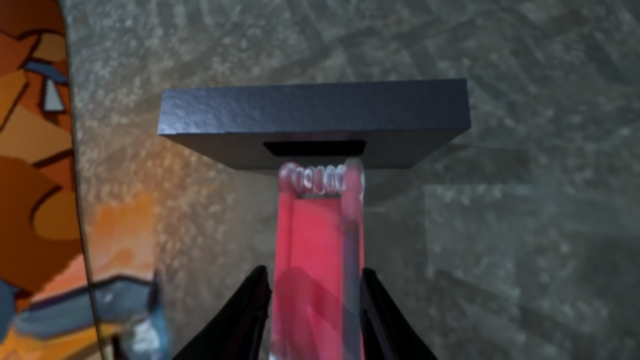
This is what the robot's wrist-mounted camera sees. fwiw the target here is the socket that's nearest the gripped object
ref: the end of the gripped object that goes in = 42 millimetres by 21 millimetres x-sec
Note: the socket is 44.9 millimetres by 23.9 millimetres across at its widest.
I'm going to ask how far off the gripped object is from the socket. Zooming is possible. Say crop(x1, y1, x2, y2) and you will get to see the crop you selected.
crop(140, 70, 430, 360)
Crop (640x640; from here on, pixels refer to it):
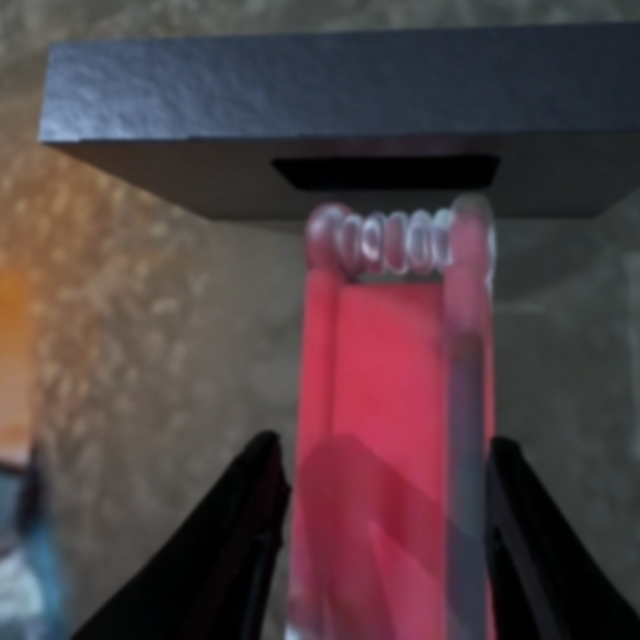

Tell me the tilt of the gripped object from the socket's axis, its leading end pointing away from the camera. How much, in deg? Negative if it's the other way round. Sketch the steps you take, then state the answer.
If it were straight, the gripped object would be seen about 76° from end-on
It's seen about 74° from end-on
Its tail end leans 76 - 74 = 2° closer to the camera, so its leading end points farther from the camera
Final answer: 2

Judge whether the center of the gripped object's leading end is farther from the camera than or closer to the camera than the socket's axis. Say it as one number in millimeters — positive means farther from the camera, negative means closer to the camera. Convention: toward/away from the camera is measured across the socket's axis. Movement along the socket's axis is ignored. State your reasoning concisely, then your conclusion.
Leading end at (401, 200), socket at (387, 175)
Gap along the axis ≈ 1.8 mm
Pushed straight in, it lands at (401, 193)
Its miss has a component of 17.6 px farther from the camera
Scale that way ≈ 1.23 px/mm
Offset = 17.6 / 1.23 = 14.3 mm
Final answer: 14.3

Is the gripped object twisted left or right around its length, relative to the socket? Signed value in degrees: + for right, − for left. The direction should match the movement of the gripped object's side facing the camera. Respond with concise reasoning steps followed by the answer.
Across its leading end, its midline runs from (323, 205) to (488, 194)
Matched to the socket, that would run from (316, 200) to (488, 200)
So it's rolled about 14° left
Final answer: -14

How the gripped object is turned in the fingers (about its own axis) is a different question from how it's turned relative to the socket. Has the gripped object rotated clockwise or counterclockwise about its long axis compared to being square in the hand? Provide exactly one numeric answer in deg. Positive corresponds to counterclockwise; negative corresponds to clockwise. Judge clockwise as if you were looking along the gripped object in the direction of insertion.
18

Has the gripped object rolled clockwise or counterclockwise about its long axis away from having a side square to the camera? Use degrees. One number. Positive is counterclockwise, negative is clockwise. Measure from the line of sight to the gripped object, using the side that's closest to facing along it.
18

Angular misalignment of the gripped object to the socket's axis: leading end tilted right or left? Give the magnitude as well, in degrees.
Right, 1°

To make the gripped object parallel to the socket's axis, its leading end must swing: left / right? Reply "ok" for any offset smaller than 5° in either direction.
ok

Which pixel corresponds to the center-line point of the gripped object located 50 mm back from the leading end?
(396, 419)

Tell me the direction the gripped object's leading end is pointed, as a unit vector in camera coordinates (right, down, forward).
[0.02, -0.98, 0.19]

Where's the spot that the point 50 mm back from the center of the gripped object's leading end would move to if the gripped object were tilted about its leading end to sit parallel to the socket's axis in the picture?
(400, 418)

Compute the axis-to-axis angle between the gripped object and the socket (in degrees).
2°
